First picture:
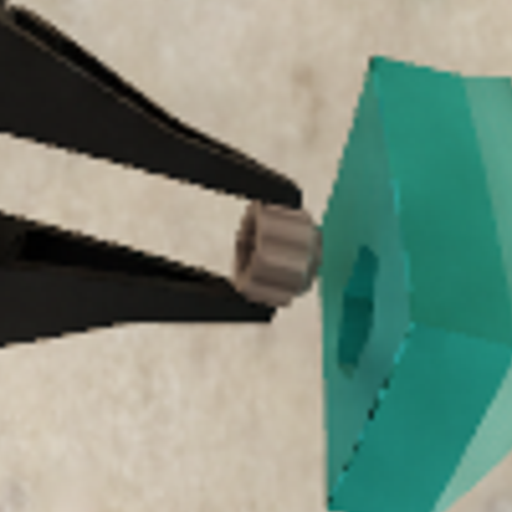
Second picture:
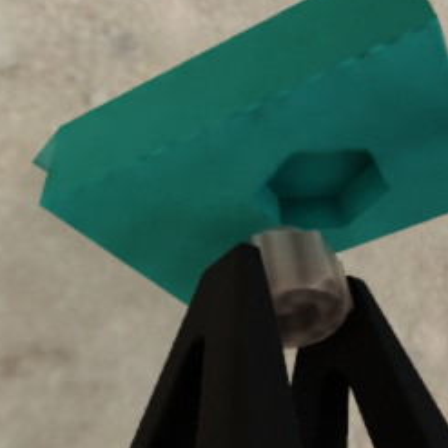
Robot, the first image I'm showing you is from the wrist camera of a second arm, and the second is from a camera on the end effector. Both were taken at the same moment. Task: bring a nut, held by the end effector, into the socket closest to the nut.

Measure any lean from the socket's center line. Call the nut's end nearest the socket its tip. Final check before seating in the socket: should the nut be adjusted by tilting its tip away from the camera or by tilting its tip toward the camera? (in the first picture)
It should be adjusted by tilting its tip 5° toward the camera.
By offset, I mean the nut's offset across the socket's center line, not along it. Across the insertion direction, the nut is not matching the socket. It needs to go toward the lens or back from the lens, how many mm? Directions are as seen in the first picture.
Toward the lens, 6.1 mm.
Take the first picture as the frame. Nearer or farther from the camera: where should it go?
nearer
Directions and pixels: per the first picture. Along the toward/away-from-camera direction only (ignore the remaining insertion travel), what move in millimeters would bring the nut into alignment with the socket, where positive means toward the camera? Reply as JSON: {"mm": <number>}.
{"mm": 6.1}
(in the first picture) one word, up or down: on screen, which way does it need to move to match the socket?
down
